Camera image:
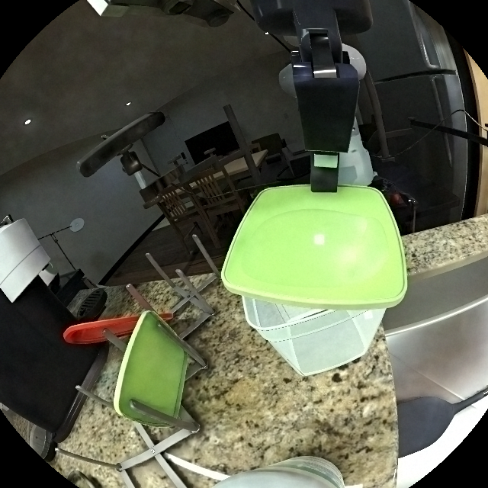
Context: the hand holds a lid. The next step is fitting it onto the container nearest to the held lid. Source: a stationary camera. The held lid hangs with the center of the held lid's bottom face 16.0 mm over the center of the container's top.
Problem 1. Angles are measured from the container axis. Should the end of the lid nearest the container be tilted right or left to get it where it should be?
right

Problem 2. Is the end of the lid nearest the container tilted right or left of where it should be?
left

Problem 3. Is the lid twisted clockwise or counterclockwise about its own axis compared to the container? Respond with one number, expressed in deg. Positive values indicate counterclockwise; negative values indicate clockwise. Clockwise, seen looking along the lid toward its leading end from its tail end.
-25

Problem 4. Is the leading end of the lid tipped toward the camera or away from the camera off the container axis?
Away

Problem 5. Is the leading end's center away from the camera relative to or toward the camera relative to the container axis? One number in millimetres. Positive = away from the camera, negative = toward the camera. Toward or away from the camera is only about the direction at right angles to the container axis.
-1.4

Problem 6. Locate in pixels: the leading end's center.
(317, 232)

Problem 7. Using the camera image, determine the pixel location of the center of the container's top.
(309, 253)

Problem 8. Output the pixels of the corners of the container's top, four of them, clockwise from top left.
(237, 241), (341, 203), (416, 270), (242, 339)

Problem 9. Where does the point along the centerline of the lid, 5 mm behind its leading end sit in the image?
(317, 227)

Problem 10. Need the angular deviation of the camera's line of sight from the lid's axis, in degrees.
47

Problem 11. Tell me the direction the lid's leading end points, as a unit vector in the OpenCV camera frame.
[0.26, 0.70, 0.67]

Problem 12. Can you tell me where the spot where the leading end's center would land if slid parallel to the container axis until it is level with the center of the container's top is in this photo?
(321, 251)

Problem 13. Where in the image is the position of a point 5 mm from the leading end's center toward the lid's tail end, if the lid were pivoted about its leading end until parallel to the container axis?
(316, 226)
